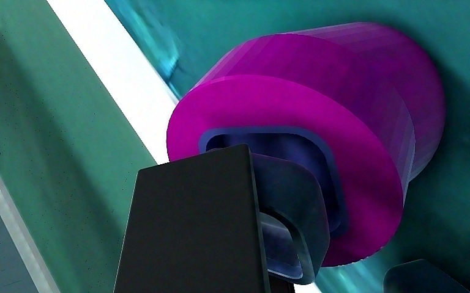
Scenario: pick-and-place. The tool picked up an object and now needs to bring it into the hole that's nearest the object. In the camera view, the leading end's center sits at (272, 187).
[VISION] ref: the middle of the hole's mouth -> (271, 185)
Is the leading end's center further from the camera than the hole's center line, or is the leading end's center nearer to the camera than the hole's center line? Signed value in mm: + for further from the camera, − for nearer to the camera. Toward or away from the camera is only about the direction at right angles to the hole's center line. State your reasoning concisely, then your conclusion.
Leading end at (272, 187), hole at (271, 185)
Gap along the axis ≈ 4.9 mm
Pushed straight in, it lands at (279, 174)
Its miss has a component of 13.5 px nearer to the camera
Scale that way ≈ 2.62 px/mm
Offset = 13.5 / 2.62 = 5.2 mm
=> -5.2
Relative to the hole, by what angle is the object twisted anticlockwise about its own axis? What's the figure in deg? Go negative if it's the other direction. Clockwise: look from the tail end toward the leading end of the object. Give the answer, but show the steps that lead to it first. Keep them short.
Across its leading end, its midline runs from (226, 176) to (324, 199)
Matched to the hole, that would run from (228, 181) to (323, 194)
So it's rolled about 7° clockwise
=> -7
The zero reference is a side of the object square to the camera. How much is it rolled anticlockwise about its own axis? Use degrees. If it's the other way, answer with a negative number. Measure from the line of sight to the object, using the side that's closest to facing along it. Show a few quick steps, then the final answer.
Across its leading end, its midline runs from (226, 176) to (324, 199)
Square to the camera, that would run from (224, 160) to (321, 214)
So it's rolled about 29° anticlockwise
=> 29
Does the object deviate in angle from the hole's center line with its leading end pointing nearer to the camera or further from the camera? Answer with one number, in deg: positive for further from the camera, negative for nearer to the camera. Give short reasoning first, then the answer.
If it were straight, the object would be seen about 49° from end-on
It's seen about 59° from end-on
Its tail end leans 59 - 49 = 10° further from the camera, so its leading end points nearer to the camera
=> -10
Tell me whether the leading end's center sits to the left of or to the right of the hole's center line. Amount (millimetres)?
right, 0.4 mm
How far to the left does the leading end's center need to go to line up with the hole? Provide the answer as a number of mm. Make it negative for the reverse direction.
0.4
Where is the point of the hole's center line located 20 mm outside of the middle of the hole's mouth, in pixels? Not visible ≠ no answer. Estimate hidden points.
(240, 243)
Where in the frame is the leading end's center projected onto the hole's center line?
(264, 198)
